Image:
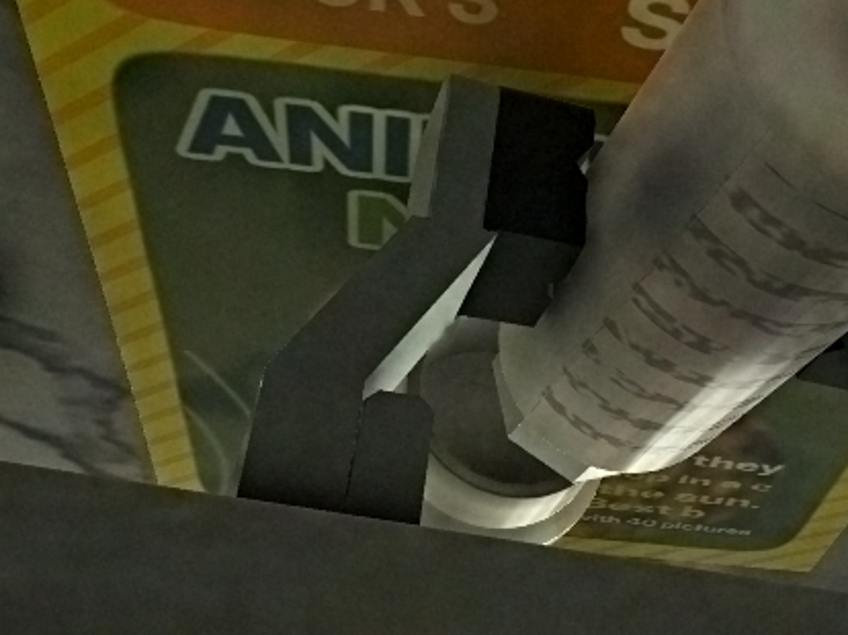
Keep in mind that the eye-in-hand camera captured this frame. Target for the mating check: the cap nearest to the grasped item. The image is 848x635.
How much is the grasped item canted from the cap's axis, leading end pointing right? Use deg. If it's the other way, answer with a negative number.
+1
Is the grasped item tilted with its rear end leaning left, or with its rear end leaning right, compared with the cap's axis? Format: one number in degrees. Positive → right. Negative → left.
-1
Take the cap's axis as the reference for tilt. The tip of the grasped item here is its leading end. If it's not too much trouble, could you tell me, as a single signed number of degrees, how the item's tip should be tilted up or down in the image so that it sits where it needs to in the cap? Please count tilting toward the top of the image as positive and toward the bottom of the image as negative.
-7°
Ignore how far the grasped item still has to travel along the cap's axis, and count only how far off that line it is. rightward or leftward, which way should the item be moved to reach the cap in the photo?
leftward
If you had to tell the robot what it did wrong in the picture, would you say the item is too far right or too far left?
I'd say it's too far right.
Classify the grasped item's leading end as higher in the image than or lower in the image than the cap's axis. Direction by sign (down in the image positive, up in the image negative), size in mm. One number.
+6.0
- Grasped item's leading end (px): (587, 385)
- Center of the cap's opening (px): (515, 391)
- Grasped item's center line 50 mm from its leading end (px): (737, 220)
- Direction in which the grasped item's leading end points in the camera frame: [-0.32, 0.48, 0.81]
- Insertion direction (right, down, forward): [-0.34, 0.58, 0.74]
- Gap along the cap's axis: 16.8 mm
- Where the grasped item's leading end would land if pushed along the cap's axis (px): (548, 439)
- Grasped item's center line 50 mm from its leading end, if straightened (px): (743, 167)
